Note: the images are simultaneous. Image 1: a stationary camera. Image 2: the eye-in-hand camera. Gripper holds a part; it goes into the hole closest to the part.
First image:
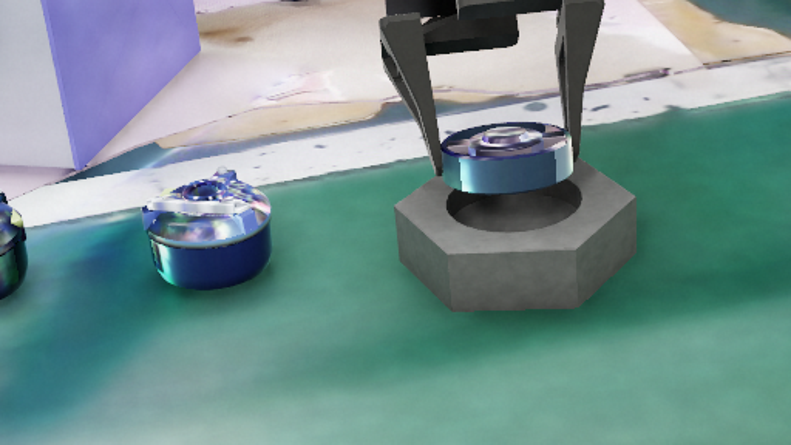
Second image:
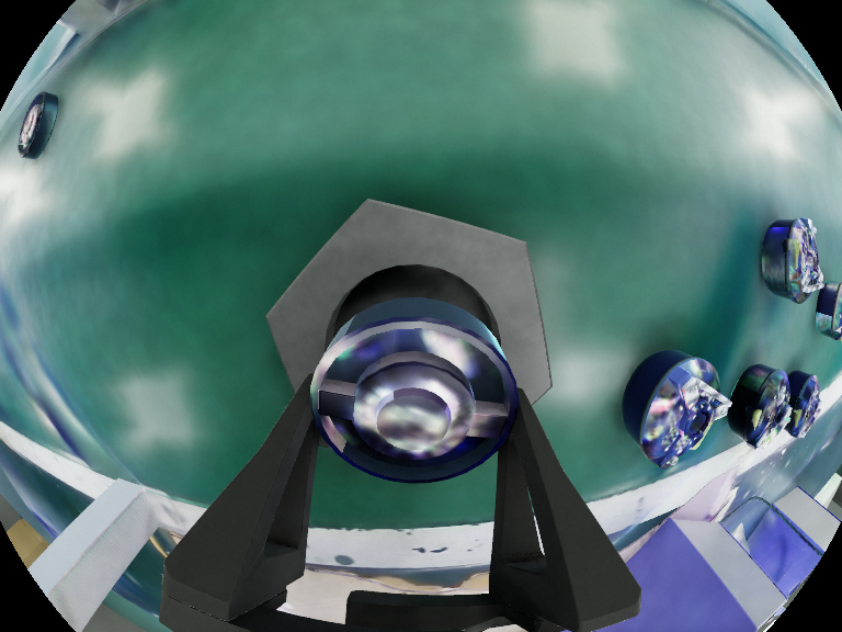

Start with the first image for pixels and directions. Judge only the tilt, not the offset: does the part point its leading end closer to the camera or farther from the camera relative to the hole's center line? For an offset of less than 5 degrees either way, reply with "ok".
closer
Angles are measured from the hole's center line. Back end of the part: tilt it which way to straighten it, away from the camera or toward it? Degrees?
Toward the camera, 9.0°
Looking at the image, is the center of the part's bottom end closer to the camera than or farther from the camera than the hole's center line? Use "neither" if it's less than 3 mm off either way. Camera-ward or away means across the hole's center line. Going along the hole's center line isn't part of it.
farther
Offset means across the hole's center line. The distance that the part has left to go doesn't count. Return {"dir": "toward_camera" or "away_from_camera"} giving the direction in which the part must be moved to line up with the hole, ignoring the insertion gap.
{"dir": "toward_camera"}
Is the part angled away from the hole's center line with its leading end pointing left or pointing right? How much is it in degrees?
0.7 degrees right
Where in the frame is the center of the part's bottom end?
x=507, y=175
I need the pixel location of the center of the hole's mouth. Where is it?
x=513, y=200
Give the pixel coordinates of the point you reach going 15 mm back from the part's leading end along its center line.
x=505, y=147
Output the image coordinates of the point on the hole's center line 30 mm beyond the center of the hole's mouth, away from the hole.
x=510, y=145
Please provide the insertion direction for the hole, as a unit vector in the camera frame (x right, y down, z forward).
[0.09, 0.88, 0.46]
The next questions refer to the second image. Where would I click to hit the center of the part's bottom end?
x=414, y=384
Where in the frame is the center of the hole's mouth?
x=412, y=355
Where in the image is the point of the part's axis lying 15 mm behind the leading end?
x=413, y=409
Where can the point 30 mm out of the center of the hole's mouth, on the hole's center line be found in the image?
x=411, y=388
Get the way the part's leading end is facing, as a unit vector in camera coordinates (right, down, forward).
[0.00, -0.36, 0.93]
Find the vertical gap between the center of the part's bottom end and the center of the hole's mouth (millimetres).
10
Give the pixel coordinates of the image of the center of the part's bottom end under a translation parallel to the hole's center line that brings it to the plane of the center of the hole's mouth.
x=414, y=373
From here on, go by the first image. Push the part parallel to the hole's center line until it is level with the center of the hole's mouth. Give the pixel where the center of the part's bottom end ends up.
x=508, y=194
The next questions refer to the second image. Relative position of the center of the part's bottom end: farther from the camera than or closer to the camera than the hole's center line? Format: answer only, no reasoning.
farther
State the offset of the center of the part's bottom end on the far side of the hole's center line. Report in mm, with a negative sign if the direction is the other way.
7
